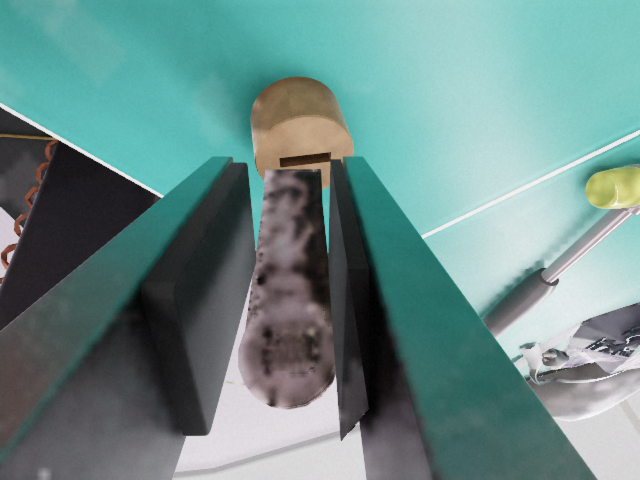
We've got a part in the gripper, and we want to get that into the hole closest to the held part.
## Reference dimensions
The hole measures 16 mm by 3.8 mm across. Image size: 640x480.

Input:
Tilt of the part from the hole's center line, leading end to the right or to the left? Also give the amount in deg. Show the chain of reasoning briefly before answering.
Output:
Leading end at (293, 172)
50 mm back along its center line: (288, 375)
If it were straight, that would be at (332, 363)
The difference has a component of 47.1 px to the left
At about 5.39 px/mm, that's 47.1 / 5.39 = 8.7 mm
Its back end leans asin(8.7 / 50) = 10° that way, so its leading end points to the right
Answer: Right, 10°
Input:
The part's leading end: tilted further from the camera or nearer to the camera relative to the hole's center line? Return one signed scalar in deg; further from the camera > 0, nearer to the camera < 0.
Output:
-6
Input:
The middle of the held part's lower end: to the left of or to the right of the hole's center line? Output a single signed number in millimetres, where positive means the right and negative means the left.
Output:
-4.1
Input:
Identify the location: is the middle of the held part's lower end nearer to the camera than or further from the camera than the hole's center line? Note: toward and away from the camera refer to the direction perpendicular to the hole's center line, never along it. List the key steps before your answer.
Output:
Leading end at (293, 172), hole at (305, 159)
Gap along the axis ≈ 14.6 mm
Pushed straight in, it lands at (286, 137)
Its miss has a component of 25.9 px nearer to the camera
Scale that way ≈ 2.67 px/mm
Offset = 25.9 / 2.67 = 9.7 mm
Answer: Nearer
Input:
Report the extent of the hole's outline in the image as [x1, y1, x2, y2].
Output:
[279, 152, 331, 167]
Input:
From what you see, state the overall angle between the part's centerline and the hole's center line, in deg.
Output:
11°
